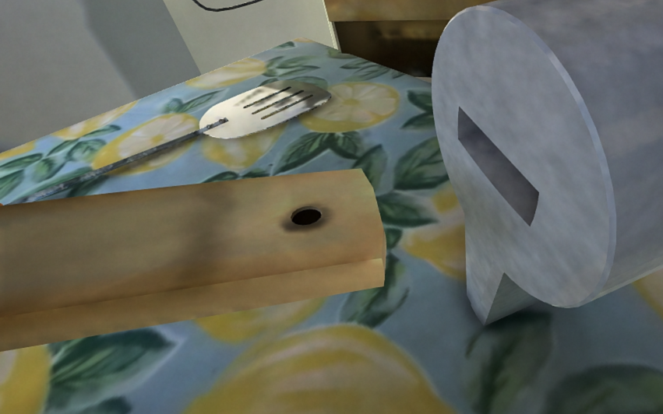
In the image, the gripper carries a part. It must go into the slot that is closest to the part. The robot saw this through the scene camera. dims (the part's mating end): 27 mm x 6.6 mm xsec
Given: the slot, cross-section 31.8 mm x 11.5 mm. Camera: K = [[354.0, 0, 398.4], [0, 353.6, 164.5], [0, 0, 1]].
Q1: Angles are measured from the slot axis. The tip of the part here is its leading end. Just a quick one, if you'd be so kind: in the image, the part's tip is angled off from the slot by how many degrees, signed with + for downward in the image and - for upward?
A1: +12°
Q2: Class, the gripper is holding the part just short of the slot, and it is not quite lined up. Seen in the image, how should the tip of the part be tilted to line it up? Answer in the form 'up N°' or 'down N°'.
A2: up 12°
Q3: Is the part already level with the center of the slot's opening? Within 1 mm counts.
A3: no
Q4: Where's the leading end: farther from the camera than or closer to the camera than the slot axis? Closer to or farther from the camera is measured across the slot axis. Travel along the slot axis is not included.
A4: closer
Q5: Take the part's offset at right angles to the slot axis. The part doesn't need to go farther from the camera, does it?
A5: Yes, it does.
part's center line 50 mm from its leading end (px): (62, 259)
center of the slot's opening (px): (491, 162)
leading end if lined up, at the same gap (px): (371, 204)
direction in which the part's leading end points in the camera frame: [0.98, -0.10, 0.19]
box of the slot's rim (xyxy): [457, 107, 537, 225]
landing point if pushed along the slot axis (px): (516, 168)
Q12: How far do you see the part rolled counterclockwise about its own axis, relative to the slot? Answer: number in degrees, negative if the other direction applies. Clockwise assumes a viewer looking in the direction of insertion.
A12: 11
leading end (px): (380, 217)
